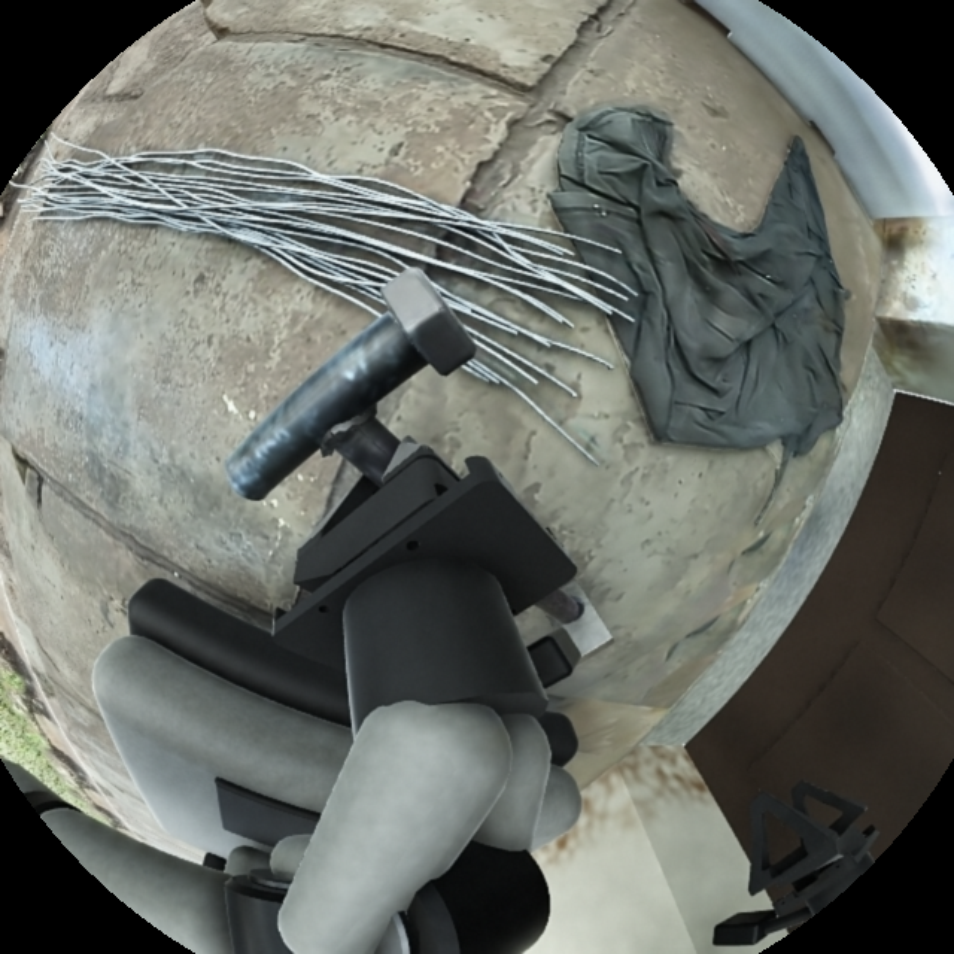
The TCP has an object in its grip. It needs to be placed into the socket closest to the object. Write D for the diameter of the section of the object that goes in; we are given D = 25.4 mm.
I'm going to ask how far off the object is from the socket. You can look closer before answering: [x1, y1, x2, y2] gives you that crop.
[480, 540, 630, 690]
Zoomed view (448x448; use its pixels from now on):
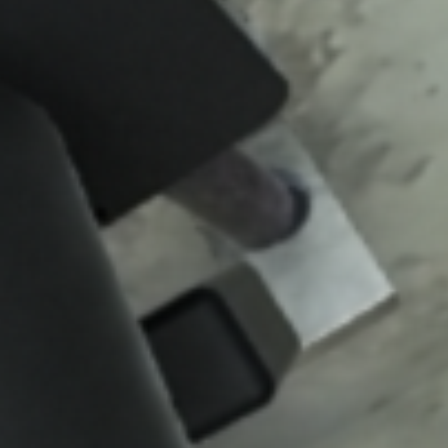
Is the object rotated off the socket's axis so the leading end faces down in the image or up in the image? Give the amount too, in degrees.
down, 3°
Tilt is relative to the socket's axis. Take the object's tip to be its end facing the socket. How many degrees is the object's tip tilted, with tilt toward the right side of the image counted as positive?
9°
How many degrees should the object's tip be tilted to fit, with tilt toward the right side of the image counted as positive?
-9°
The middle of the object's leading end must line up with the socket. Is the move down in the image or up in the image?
up
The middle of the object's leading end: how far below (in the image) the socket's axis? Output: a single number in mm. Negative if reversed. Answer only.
3.2
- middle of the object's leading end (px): (258, 214)
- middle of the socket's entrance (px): (269, 205)
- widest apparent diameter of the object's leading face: 79 px
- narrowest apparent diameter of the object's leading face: 67 px
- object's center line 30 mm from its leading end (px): (221, 185)
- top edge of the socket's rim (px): (265, 168)
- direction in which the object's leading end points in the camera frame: [0.55, 0.57, 0.61]
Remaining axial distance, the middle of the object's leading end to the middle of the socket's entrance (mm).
Can't tell exactly from this far: probably 0 to 8 mm. A closer look would settle it.
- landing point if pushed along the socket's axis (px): (259, 216)
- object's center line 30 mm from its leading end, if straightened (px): (237, 186)
